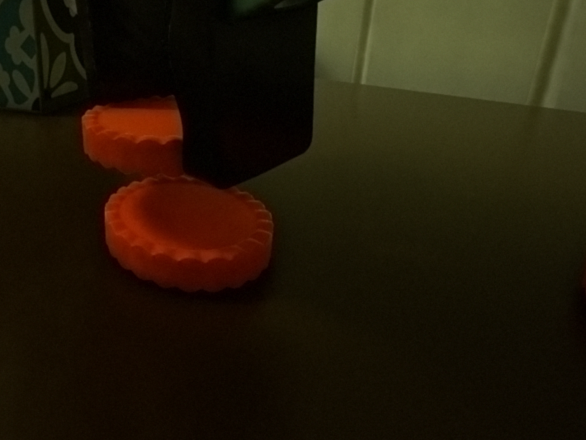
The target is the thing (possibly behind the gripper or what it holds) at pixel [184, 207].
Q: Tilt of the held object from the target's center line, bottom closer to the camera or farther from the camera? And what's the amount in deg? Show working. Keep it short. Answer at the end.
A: If it were straight, the held object would be seen about 71° from end-on
It's seen about 70° from end-on
Its upper end leans 71 - 70 = 1° closer to the camera, so its bottom points farther from the camera
Final answer: farther, 1°
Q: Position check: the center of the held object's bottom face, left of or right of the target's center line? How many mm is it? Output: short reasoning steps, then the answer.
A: Bottom at [162, 144], target at [184, 207]
Gap along the axis ≈ 11.9 mm
Pushed straight on, it lands at [162, 198]
Its miss has a component of 22.9 px left
Scale that way ≈ 4.99 px/mm
Offset = 22.9 / 4.99 = 4.6 mm
Final answer: left, 4.6 mm
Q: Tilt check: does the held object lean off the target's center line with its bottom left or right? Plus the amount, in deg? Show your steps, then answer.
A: Bottom at [162, 144]
10 mm back along its center line: [162, 96]
If it were straight, that would be at [163, 96]
The difference has a component of 0.8 px left
At about 5.18 px/mm, that's 0.8 / 5.18 = 0.2 mm
Its upper end leans asin(0.2 / 10) = 1° that way, so its bottom points right
Final answer: right, 1°
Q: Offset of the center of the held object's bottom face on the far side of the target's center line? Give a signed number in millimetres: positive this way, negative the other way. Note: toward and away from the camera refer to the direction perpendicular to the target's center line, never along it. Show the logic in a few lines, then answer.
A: Bottom at [162, 144], target at [184, 207]
Gap along the axis ≈ 11.9 mm
Pushed straight on, it lands at [162, 198]
Its miss has a component of 8.0 px farther from the camera
Scale that way ≈ 2.33 px/mm
Offset = 8.0 / 2.33 = 3.4 mm
Final answer: 3.4
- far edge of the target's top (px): [183, 174]
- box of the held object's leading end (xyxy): [84, 122, 247, 178]
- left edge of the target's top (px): [105, 202]
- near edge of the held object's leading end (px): [159, 178]
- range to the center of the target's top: 7.8 cm
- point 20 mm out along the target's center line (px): [187, 110]
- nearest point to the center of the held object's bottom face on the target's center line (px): [186, 151]
